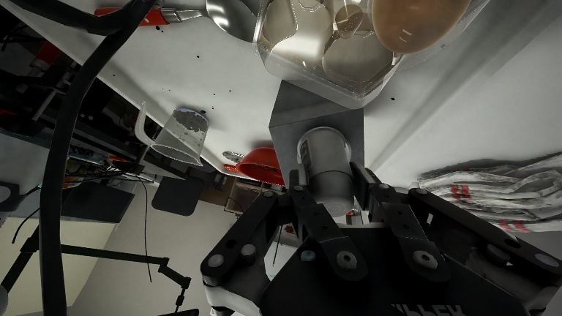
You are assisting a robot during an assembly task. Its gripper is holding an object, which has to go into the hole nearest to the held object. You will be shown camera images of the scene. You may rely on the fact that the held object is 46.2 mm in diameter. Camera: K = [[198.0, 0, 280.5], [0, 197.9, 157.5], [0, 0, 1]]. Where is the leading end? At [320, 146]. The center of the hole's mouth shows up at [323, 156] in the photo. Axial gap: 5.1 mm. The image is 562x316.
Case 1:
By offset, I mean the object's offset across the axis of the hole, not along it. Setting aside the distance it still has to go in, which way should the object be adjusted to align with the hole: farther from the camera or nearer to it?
Farther

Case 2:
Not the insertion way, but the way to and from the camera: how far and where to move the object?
15 mm farther from the camera

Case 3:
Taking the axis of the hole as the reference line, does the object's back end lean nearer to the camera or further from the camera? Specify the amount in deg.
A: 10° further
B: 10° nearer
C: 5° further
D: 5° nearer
A

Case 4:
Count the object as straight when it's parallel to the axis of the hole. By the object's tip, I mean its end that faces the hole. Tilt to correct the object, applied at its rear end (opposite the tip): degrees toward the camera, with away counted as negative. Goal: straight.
10°

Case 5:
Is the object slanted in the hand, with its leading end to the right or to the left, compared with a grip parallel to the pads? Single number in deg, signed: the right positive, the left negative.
0

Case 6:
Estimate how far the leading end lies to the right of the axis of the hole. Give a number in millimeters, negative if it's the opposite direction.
0

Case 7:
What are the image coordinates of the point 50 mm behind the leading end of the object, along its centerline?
[329, 186]

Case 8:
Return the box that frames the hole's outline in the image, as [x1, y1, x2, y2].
[299, 133, 348, 175]

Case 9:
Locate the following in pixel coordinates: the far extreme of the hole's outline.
[329, 175]

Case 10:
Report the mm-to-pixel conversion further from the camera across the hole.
0.8

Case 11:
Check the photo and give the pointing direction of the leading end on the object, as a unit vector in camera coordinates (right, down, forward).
[0.01, -0.67, 0.74]

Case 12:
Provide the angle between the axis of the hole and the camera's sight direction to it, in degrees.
32°

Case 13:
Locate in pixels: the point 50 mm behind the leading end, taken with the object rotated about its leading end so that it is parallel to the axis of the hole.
[329, 177]

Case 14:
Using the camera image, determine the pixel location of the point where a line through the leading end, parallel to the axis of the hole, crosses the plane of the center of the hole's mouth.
[320, 143]
